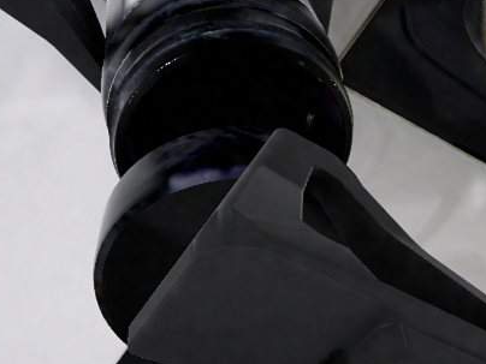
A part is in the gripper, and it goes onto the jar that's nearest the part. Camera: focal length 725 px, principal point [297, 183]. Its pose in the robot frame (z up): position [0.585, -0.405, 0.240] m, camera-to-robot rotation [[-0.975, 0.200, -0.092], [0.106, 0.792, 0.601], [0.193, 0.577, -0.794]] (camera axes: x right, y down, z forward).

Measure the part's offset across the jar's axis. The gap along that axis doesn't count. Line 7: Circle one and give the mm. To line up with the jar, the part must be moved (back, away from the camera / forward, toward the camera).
Forward, toward the camera, 17 mm
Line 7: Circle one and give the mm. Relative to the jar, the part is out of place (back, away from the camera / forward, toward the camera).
Back, away from the camera, 17 mm
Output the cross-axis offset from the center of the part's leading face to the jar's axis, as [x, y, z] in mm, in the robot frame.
[-3.9, -17.2, 0.0]
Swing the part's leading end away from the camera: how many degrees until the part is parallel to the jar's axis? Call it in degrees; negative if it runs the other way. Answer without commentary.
-1
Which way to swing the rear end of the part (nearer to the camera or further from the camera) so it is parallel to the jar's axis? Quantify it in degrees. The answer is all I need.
1 degree further
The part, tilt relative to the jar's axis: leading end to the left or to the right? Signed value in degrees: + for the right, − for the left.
6
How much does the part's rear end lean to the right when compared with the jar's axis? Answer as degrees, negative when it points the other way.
-6
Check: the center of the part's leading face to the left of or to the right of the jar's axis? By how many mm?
4 mm left
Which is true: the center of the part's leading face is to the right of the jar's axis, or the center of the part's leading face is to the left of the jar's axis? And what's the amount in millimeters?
4 mm left
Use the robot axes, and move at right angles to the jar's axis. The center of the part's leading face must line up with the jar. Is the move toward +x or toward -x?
-x
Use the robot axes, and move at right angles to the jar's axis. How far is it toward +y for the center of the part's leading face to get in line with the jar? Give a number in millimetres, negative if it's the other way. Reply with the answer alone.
-17
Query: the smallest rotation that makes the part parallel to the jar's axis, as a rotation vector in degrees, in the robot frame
[-1, -6, 0]
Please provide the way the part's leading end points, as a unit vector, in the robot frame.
[-0.10, 0.01, -1.00]
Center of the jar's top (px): [237, 150]
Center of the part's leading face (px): [239, 239]
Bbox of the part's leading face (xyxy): [100, 125, 373, 332]
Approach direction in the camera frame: [-0.19, -0.58, 0.79]
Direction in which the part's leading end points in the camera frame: [-0.09, -0.58, 0.81]
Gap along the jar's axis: 12 mm
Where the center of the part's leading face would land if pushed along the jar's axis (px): [233, 209]
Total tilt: 6 degrees
